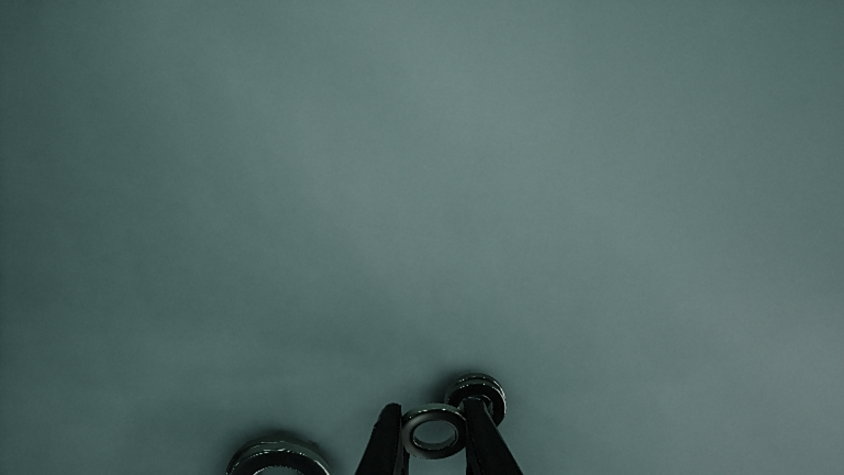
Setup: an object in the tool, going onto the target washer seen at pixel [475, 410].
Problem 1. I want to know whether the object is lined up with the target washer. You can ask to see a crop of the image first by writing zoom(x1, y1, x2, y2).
zoom(270, 195, 550, 475)
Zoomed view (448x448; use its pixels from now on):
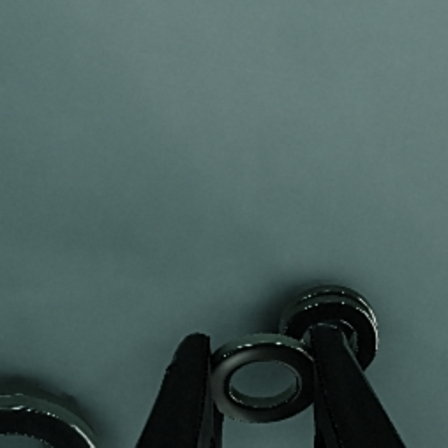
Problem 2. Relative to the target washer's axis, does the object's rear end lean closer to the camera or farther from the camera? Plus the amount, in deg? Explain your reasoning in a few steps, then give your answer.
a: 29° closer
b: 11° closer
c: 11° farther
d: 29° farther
If it were straight, the object would be seen about 42° from end-on
It's seen about 53° from end-on
Its rear end leans 53 - 42 = 11° farther from the camera, so its leading end points closer to the camera
Final answer: c
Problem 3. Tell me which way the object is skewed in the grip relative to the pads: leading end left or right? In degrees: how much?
Can't tell exactly from this view: probably between 24° left and 10° right. A closer look or another angle would help.
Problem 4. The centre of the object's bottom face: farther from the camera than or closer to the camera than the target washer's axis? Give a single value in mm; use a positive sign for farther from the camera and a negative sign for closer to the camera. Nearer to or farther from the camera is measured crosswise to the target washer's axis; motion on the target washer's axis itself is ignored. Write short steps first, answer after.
Leading end at (262,374), target washer at (329,344)
Gap along the axis ≈ 16.3 mm
Pushed straight on, it lands at (258,310)
Its miss has a component of 44.0 px closer to the camera
Scale that way ≈ 4.41 px/mm
Offset = 44.0 / 4.41 = 10.0 mm
Final answer: -10.0
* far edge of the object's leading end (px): (269,413)
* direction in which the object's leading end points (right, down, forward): [-0.03, -0.41, 0.91]
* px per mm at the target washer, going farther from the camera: 4.3
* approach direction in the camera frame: [-0.01, -0.24, 0.97]
